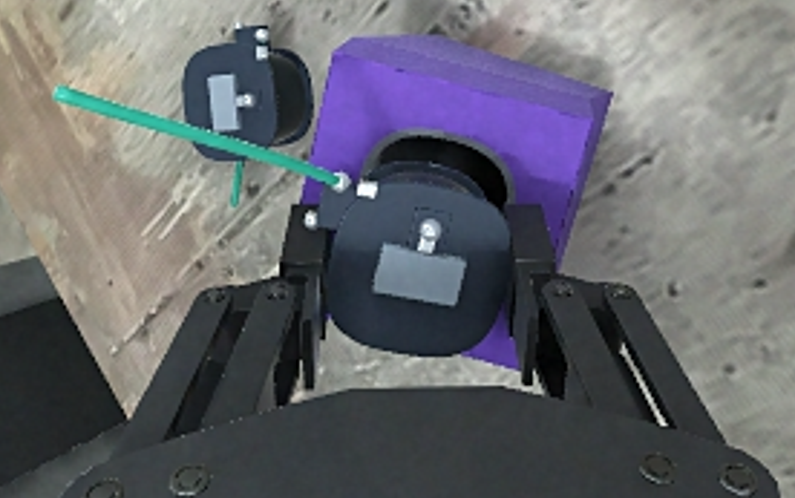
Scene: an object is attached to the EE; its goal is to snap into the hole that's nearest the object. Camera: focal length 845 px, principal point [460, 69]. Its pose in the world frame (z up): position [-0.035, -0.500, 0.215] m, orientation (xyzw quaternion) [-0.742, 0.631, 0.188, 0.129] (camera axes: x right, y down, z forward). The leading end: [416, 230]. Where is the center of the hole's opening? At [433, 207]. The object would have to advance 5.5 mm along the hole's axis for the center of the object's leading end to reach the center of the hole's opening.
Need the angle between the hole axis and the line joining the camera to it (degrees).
21.8°
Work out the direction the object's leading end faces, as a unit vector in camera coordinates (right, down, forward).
[-0.08, -0.19, 0.98]
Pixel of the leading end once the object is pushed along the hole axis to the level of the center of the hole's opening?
[419, 221]
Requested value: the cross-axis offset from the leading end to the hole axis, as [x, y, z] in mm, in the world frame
[3.8, -2.6, -0.7]
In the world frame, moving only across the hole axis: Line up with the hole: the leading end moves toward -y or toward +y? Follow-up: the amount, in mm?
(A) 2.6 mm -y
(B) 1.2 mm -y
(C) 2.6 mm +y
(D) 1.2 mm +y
A
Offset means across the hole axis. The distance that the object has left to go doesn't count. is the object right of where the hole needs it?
no
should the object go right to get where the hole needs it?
yes
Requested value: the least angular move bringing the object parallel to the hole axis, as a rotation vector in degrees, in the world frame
[-10, -1, -1]
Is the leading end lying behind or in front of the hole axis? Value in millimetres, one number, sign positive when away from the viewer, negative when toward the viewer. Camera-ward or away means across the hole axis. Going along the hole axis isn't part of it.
4.2
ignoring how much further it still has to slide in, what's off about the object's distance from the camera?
it's too far
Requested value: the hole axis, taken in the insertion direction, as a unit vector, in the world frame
[0.09, 0.37, -0.92]
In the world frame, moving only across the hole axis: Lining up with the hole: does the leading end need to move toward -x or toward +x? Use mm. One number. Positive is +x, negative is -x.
3.8
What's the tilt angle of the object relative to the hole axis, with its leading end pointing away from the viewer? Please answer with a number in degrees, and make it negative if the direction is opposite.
3.7
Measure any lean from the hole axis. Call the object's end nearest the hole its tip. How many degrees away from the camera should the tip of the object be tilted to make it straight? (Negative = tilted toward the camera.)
-3.7°
